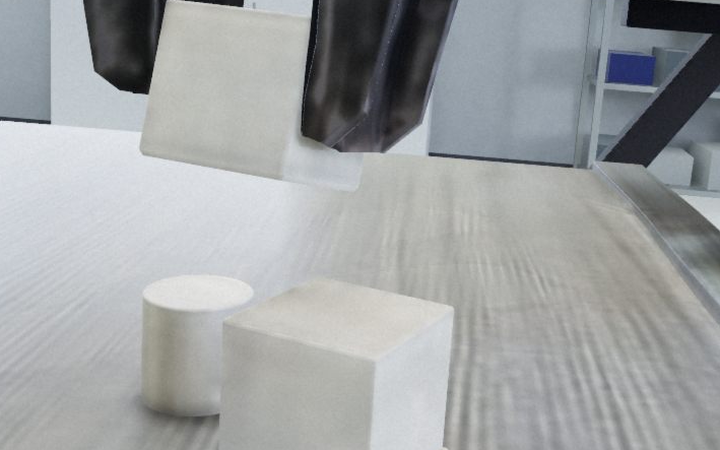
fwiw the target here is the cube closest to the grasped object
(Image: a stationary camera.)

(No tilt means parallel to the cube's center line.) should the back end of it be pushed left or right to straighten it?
left
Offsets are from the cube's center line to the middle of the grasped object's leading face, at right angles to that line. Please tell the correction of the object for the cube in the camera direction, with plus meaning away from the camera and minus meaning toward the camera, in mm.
-16.7 mm
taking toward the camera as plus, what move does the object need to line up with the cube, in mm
+16.7 mm
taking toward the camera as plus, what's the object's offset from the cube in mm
-16.7 mm
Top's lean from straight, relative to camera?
11° away from the camera.
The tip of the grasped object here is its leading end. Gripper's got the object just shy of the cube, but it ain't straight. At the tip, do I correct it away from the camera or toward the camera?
Away
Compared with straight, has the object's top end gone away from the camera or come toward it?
Away
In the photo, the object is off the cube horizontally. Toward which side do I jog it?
The right side
